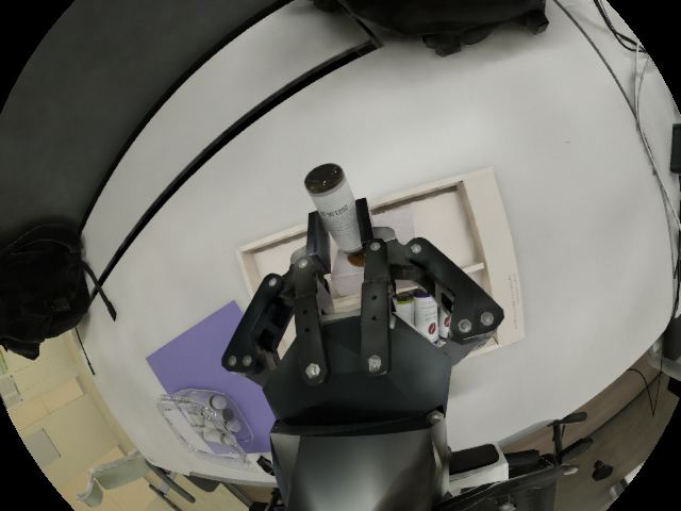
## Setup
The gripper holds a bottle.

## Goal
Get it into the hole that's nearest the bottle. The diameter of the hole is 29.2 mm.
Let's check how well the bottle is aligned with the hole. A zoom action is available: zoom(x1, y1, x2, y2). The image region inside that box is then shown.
zoom(270, 150, 430, 310)
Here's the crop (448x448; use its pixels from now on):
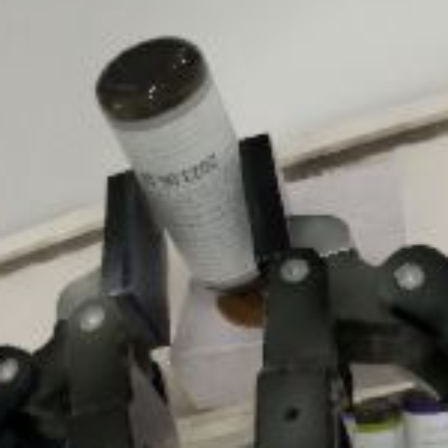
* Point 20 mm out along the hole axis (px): [248, 225]

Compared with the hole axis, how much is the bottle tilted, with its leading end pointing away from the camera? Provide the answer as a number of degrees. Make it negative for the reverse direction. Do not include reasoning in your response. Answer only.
13

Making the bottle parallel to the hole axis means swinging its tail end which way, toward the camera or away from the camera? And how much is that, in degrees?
13 degrees away
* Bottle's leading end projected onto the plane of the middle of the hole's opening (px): [247, 288]
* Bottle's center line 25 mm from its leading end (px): [211, 210]
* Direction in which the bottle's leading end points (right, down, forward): [0.32, 0.57, 0.75]
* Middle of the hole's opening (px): [273, 284]
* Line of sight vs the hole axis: 52 degrees
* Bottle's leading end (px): [240, 272]

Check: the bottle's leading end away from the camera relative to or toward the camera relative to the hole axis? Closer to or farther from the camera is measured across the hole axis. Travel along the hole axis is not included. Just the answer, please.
Away
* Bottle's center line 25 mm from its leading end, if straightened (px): [206, 197]
